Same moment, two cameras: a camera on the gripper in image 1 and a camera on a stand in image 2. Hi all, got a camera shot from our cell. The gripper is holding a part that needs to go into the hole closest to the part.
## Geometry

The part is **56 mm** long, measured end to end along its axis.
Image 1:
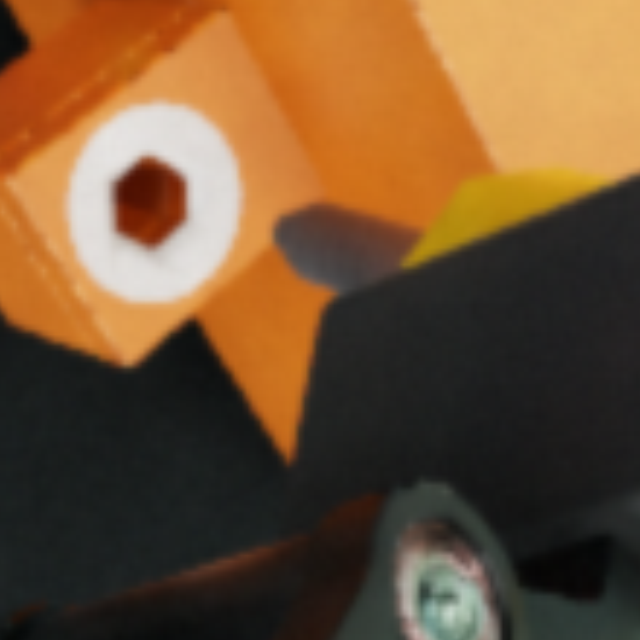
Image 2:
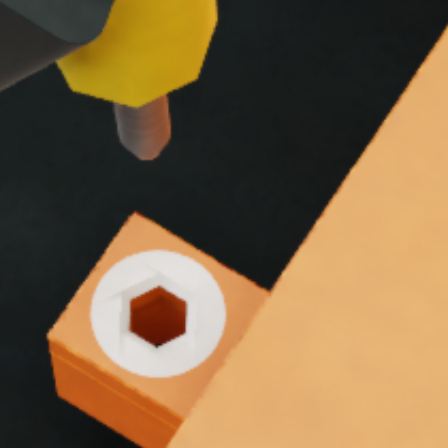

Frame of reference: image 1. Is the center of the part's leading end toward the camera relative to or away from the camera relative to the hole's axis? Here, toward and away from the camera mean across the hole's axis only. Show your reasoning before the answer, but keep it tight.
Image 1: leading end at (286, 231), hole at (155, 203)
Image 2: leading end at (147, 150), hole at (157, 313)
Let g be the gap along the axis, d the offset away from image 1's camera, and s the offset downward in image 1
s ≈ -0.1 mm
In image 1 it looks 8.2 mm out along the axis: 0.5 g + 0.86 d = 8.2
In image 2 it looks 15.9 mm out along the axis: 0.35 g - 0.92 d - 0.15 s = 15.9
Solving: g = 27.9 mm, d = -6.7 mm
=> toward
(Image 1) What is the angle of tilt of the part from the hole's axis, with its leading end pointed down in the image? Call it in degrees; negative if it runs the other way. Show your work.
Leading end at (286, 231)
10 mm back along its center line: (375, 260)
If it were straight, that would be at (382, 252)
The difference has a component of 9.7 px down in the image
At about 17.39 px/mm, that's 9.7 / 17.39 = 0.6 mm
Its tail end leans asin(0.6 / 10) = 3° that way, so its leading end points up in the image
=> -3
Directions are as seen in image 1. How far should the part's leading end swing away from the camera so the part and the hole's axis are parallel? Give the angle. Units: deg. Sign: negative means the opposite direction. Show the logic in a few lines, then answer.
If it were straight, the part would be seen about 34° from end-on
It's seen about 32° from end-on
Its tail end leans 34 - 32 = 2° toward the camera, so its leading end points away from the camera
=> -2
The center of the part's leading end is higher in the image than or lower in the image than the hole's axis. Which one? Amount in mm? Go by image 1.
0.1 mm higher
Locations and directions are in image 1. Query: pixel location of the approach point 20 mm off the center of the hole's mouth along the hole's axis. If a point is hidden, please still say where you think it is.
(303, 236)
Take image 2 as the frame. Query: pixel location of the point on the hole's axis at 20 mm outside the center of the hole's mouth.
(157, 243)
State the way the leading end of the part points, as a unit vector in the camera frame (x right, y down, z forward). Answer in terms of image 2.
[0.01, 0.27, 0.96]
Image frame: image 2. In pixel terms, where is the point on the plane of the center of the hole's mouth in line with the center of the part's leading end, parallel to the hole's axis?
(149, 258)
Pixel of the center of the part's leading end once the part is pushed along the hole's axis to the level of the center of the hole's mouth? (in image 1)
(80, 184)
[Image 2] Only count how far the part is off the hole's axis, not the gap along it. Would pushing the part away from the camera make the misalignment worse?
Yes
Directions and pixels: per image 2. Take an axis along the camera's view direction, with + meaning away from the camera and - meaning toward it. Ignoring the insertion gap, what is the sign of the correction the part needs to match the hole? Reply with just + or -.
-
